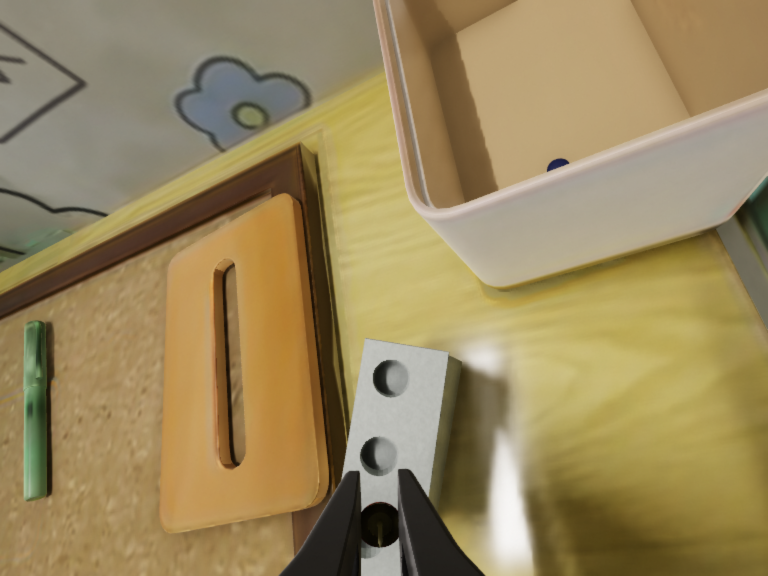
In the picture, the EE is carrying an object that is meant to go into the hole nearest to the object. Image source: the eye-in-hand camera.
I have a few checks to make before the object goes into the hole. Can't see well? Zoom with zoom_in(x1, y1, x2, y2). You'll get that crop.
zoom_in(290, 380, 460, 550)
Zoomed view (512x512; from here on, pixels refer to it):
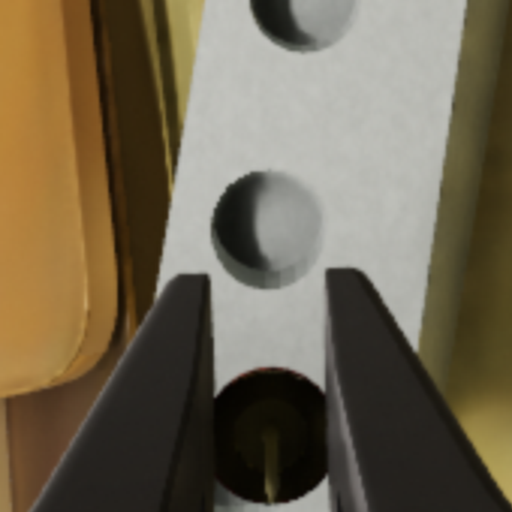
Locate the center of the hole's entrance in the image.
(268, 229)
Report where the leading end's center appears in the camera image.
(270, 419)
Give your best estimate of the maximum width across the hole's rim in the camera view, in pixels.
120 px
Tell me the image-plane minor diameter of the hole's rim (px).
115 px
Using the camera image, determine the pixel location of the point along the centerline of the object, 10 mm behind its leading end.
(271, 497)
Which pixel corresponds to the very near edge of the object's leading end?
(269, 358)
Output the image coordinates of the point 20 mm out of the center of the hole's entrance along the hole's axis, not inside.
(269, 290)
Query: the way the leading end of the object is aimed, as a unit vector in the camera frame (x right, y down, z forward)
[-0.02, -0.01, 1.00]
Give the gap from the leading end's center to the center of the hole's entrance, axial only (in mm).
33.5 mm
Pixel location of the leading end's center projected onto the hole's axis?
(270, 344)
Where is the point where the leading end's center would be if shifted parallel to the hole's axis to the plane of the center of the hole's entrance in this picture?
(268, 285)
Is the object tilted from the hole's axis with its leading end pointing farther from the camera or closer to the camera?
closer
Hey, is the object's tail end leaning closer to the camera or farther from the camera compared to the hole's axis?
farther
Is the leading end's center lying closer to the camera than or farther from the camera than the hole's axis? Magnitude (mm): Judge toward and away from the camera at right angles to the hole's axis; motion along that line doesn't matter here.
farther, 5.8 mm
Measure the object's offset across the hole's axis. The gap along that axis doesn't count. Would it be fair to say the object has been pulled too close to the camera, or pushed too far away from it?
pushed
